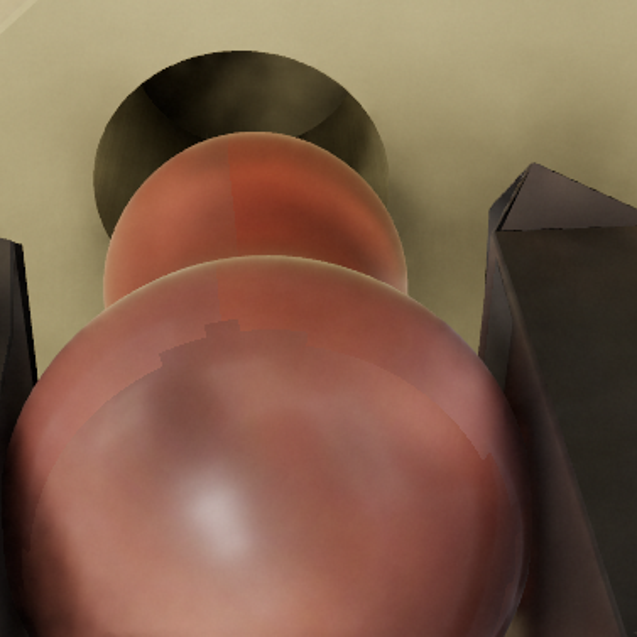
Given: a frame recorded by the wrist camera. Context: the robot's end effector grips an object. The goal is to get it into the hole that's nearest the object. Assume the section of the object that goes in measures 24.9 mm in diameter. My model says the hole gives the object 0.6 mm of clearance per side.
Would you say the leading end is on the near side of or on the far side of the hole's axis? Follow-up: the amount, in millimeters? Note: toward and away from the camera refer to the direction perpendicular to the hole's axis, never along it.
4.9 mm to the far side
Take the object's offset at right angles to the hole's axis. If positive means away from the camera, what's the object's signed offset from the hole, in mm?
+4.9 mm
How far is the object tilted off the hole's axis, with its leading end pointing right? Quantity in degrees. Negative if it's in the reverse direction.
-1
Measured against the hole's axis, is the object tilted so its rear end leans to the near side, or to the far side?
near side
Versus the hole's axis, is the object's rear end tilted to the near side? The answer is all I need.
yes
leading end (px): [254, 263]
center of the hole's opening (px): [241, 187]
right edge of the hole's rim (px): [389, 192]
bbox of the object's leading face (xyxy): [117, 128, 390, 391]
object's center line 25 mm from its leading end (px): [259, 365]
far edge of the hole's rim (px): [238, 310]
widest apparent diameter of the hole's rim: 296 px
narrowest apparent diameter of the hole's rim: 258 px
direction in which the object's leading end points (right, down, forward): [-0.01, -0.26, 0.97]
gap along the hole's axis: 4.8 mm
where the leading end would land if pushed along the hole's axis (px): [254, 235]
